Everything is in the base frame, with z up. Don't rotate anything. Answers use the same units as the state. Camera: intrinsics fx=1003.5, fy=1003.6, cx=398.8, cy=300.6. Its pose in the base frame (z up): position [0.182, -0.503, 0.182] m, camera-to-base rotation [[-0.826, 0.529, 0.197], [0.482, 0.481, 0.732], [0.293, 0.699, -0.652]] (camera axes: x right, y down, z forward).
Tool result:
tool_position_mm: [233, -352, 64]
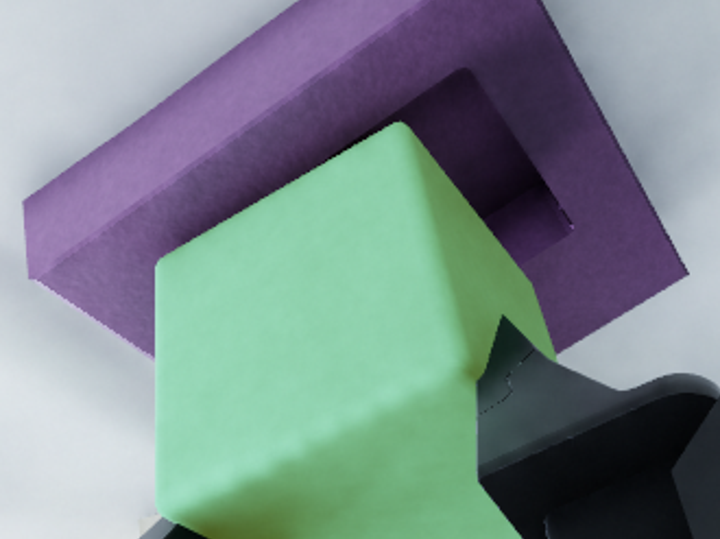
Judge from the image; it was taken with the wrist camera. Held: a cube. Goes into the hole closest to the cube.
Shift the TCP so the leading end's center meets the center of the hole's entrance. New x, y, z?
[219, -345, 56]
